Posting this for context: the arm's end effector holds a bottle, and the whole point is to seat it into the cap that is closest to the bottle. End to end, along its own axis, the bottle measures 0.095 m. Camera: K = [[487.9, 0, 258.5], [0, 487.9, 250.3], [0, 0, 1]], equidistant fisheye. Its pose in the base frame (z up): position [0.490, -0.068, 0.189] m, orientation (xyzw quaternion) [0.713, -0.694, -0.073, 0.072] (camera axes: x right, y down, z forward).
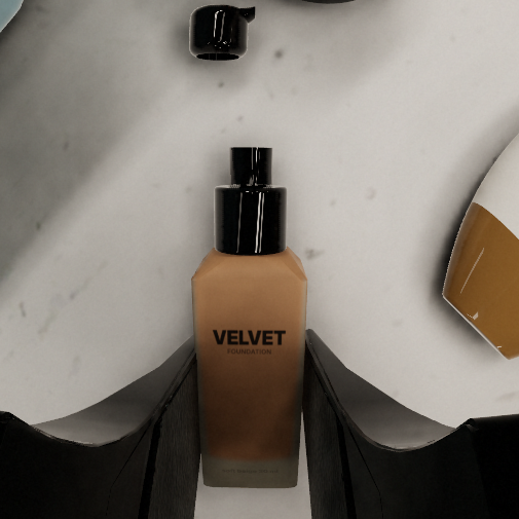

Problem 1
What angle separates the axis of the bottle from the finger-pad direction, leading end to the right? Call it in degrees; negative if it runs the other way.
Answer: -0.7
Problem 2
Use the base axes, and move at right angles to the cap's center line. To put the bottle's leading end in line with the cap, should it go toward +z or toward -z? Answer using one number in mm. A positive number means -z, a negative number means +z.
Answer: -2
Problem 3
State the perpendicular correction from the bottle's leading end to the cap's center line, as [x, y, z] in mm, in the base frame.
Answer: [0.0, 9.1, 1.9]
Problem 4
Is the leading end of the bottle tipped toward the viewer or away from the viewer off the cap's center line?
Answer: Away
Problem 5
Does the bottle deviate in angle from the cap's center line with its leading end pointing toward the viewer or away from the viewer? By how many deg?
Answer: Away, 1.6°
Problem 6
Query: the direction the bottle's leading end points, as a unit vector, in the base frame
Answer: [1.00, 0.02, -0.02]
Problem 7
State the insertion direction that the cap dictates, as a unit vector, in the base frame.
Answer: [1.00, 0.00, 0.01]
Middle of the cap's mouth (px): [217, 56]
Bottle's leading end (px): [251, 147]
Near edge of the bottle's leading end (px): [251, 147]
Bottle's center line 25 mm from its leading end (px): [250, 242]
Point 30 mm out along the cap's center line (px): [215, 171]
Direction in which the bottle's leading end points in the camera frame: [0.00, -0.98, -0.19]
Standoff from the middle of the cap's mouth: 24 mm
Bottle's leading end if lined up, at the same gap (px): [215, 146]
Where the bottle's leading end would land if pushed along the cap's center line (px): [253, 58]
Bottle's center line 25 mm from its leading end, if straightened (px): [248, 241]
